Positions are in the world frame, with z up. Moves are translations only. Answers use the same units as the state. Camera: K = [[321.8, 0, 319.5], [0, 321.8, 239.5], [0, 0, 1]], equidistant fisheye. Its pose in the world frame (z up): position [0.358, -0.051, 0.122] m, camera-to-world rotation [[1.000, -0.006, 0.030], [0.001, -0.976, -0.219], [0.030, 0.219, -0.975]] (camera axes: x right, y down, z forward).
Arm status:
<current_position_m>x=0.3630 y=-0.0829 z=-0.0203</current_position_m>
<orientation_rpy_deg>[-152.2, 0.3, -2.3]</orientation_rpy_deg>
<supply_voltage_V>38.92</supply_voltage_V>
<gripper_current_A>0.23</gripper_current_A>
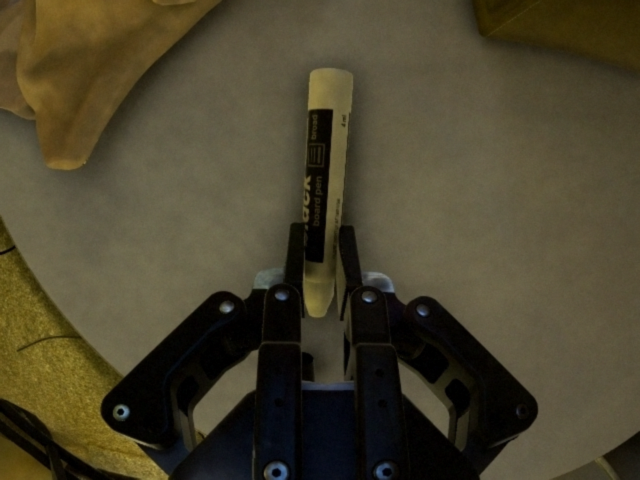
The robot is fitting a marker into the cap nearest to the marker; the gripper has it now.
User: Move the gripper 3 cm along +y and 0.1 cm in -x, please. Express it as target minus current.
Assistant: x=-0.0010 y=0.0300 z=0.0000

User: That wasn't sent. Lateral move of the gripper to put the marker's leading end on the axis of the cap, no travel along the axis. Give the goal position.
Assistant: x=0.3547 y=-0.0827 z=-0.0230
